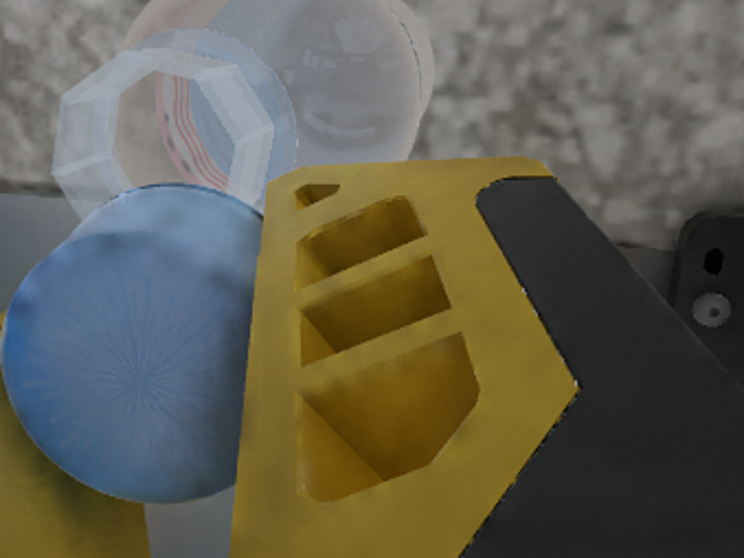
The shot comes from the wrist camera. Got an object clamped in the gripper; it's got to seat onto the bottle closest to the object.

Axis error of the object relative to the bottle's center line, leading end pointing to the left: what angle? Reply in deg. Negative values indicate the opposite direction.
+4
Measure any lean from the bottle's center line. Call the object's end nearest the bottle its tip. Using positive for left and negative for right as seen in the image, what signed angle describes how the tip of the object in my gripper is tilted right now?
4°
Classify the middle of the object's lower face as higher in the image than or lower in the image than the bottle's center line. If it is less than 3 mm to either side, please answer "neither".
lower
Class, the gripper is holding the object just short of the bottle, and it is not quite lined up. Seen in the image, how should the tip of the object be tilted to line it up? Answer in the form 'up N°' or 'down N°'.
down 3°
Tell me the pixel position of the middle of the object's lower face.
[184, 306]
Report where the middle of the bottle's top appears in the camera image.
[146, 159]
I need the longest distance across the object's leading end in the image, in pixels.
260 px
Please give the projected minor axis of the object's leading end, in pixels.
232 px
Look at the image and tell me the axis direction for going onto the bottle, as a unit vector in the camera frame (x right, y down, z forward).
[0.23, -0.23, 0.94]
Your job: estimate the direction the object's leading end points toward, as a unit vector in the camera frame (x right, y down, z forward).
[0.16, -0.29, 0.94]
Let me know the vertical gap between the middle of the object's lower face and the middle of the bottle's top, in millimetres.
4.1 mm
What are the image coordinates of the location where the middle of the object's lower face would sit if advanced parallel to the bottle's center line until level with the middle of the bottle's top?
[194, 295]
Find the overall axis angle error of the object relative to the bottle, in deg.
5 degrees
